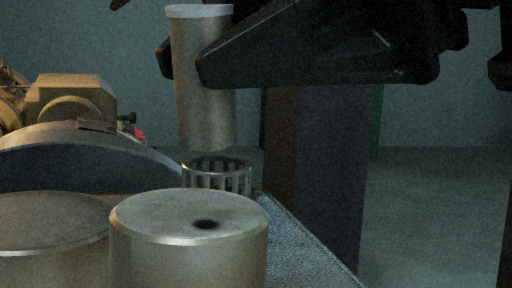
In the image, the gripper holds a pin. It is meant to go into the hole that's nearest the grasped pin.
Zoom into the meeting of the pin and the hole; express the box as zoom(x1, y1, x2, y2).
zoom(120, 10, 360, 250)
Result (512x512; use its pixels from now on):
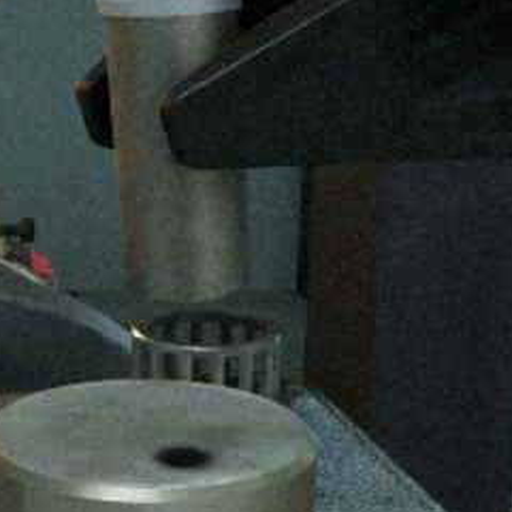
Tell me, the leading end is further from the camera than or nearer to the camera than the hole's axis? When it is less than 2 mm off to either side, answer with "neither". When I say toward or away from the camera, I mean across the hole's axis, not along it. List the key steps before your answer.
Leading end at (188, 285), hole at (207, 328)
Gap along the axis ≈ 8.7 mm
Pushed straight in, it lands at (187, 337)
Its miss has a component of 9.8 px nearer to the camera
Scale that way ≈ 1.57 px/mm
Offset = 9.8 / 1.57 = 6.2 mm
Answer: nearer
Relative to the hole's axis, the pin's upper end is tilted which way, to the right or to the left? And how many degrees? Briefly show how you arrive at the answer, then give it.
Leading end at (188, 285)
30 mm back along its center line: (176, 96)
If it were straight, that would be at (195, 94)
The difference has a component of 18.5 px to the left
At about 6.58 px/mm, that's 18.5 / 6.58 = 2.8 mm
Its upper end leans asin(2.8 / 30) = 5° that way, so its leading end points to the right
Answer: left, 5 deg
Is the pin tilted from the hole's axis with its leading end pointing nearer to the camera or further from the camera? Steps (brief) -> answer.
If it were straight, the pin would be seen about 77° from end-on
It's seen about 73° from end-on
Its upper end leans 77 - 73 = 4° nearer to the camera, so its leading end points further from the camera
Answer: further
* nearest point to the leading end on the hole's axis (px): (208, 277)
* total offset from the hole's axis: 7.0 mm
